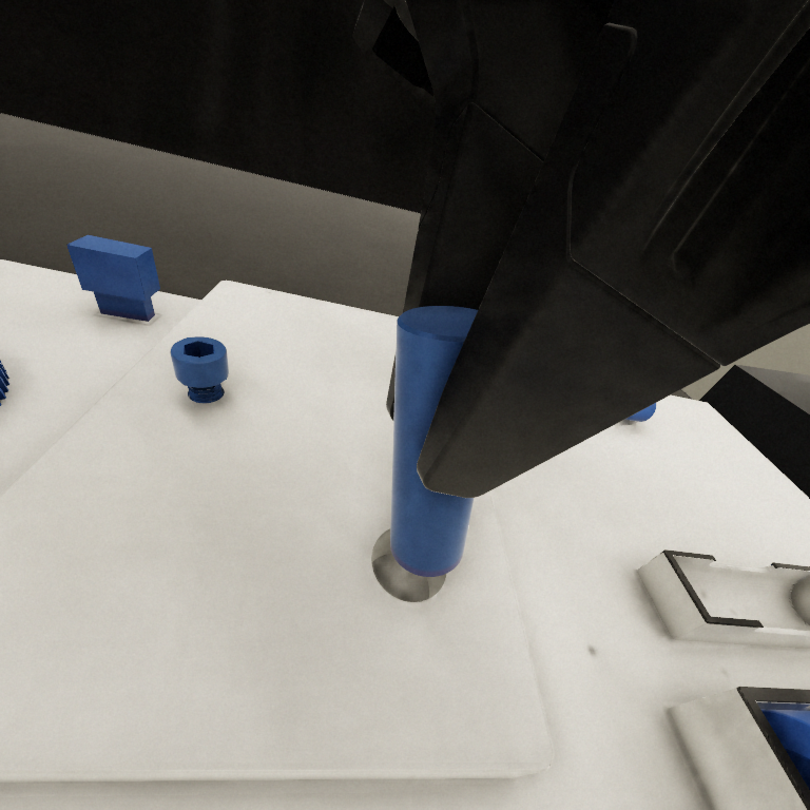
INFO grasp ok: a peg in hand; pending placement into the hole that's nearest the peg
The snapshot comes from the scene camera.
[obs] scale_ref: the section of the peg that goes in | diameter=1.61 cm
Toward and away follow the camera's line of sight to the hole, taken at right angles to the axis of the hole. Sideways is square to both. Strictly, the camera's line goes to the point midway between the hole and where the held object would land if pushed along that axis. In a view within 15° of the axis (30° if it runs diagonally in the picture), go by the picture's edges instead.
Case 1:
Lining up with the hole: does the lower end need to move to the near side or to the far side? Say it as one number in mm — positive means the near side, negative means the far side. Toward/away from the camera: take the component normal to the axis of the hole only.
3.0

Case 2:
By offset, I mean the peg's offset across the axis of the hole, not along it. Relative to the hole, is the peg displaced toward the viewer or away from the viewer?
Away from the viewer

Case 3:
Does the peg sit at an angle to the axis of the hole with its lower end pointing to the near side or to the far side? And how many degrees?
near side, 3 deg

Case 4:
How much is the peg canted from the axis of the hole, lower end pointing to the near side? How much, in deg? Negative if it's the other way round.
3

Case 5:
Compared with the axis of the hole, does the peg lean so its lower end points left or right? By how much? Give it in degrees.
right, 14 deg

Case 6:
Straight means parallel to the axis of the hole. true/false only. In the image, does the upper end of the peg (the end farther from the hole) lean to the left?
true

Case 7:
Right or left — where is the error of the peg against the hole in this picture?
Right

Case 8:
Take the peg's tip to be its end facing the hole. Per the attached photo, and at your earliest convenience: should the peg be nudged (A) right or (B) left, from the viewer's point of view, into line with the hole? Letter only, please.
B
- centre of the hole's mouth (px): [409, 560]
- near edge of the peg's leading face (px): [410, 574]
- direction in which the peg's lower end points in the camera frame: [-0.04, 0.86, 0.51]
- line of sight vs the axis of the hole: 30 deg
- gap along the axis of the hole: 4.1 mm
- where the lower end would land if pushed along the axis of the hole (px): [421, 553]
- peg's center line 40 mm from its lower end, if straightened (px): [500, 408]
